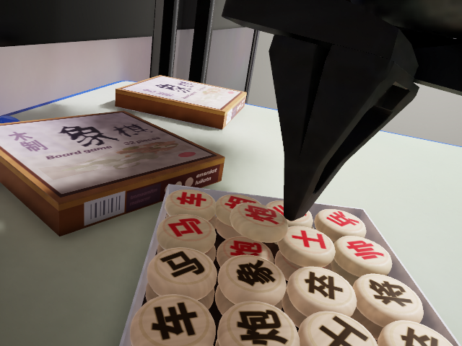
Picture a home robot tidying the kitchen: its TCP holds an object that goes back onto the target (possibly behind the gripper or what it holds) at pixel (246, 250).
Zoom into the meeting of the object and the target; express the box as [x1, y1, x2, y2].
[180, 180, 310, 310]
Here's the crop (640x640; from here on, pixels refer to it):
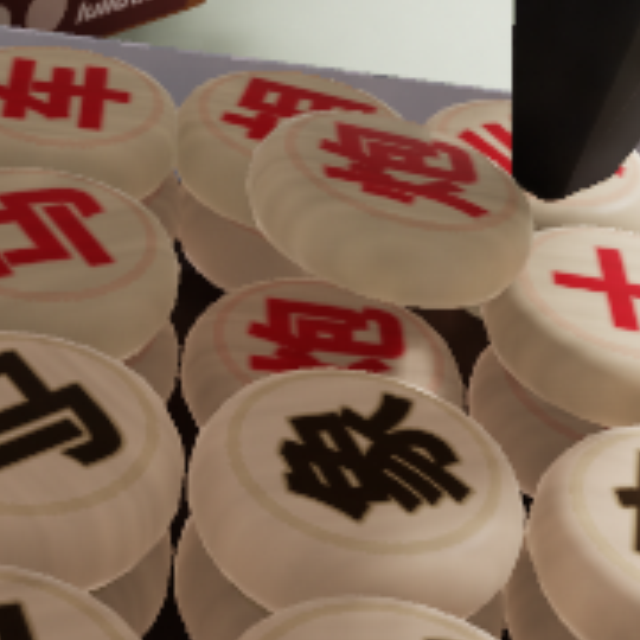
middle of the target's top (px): [329, 345]
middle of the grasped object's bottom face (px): [379, 242]
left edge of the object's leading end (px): [247, 204]
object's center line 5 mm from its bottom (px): [393, 195]
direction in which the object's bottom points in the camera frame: [-0.23, 0.91, 0.34]
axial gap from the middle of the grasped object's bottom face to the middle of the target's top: 10.2 mm
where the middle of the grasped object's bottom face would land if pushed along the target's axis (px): [359, 333]
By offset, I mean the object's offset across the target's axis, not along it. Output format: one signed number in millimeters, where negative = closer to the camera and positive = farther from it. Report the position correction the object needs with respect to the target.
-3.0
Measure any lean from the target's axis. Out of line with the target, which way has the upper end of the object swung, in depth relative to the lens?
Away from the lens
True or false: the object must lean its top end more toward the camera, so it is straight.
True
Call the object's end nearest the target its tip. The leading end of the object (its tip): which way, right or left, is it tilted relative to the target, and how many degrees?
Left, 4°
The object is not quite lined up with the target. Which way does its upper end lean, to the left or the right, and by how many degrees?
To the right, 4°
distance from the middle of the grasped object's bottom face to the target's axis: 4.0 mm
